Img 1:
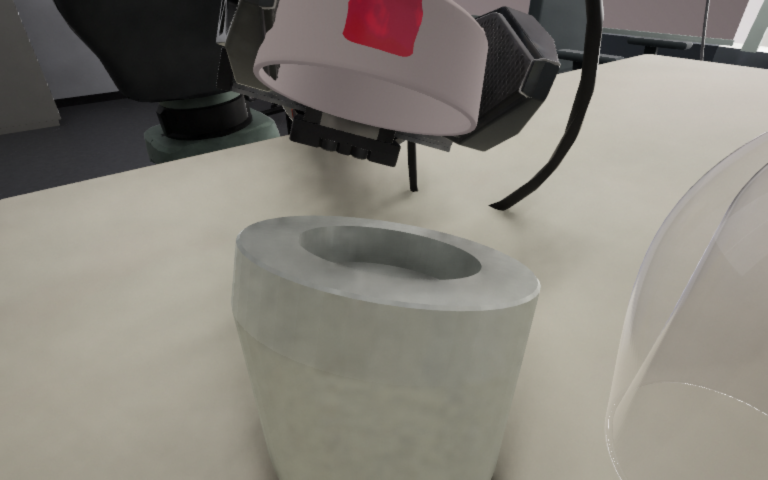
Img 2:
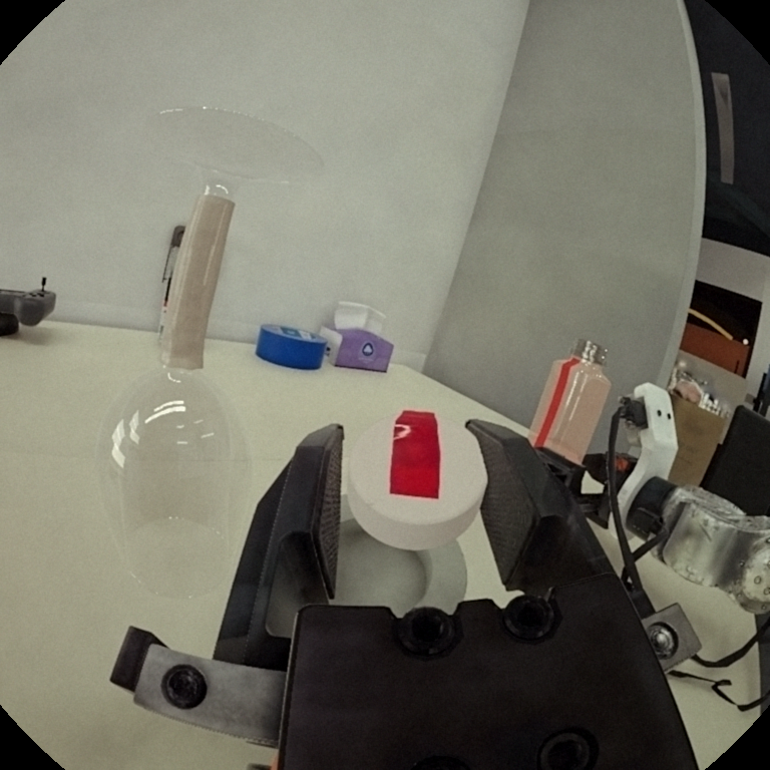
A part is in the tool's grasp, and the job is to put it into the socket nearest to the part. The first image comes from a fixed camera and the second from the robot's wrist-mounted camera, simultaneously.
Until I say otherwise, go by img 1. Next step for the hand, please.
Tilt the part's back end 4.3 deg left and 8.0 deg to the near side, pivoting on its leading end. Shift the part 9 mm right and 12 mm to the far side. Then guide it straight in.
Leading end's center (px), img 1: (366, 106)
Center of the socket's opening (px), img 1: (389, 248)
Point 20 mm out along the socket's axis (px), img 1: (404, 159)
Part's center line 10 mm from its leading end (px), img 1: (378, 50)
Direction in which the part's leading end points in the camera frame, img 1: [-0.22, 0.97, 0.09]
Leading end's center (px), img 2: (415, 488)
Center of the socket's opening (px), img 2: (372, 564)
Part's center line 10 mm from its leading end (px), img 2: (418, 469)
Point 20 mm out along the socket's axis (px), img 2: (377, 534)
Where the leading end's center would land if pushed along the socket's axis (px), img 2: (402, 538)
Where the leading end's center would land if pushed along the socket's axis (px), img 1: (345, 256)

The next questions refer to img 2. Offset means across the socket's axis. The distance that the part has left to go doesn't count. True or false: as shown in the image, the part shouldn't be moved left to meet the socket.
False
